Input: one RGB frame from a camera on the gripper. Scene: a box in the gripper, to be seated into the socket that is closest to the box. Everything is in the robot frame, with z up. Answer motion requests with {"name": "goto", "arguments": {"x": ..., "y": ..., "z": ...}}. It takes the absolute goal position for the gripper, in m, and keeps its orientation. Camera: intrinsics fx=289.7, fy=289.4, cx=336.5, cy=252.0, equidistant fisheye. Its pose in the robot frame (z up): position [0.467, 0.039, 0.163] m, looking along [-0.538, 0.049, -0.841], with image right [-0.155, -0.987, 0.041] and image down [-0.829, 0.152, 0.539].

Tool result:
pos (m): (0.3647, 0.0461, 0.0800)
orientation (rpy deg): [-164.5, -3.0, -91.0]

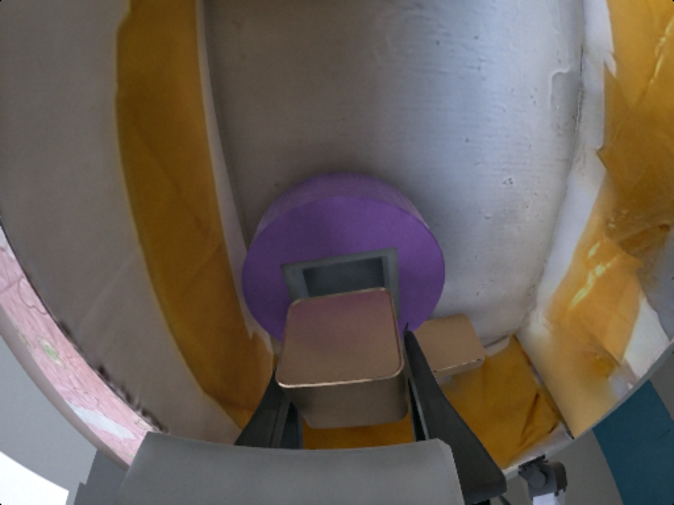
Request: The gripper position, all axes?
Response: (0.3647, 0.0461, 0.0800)
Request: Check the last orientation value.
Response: [-164.5, -3.0, -91.0]
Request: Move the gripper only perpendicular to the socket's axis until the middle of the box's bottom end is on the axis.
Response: {"name": "goto", "arguments": {"x": 0.3687, "y": 0.0456, "z": 0.0800}}
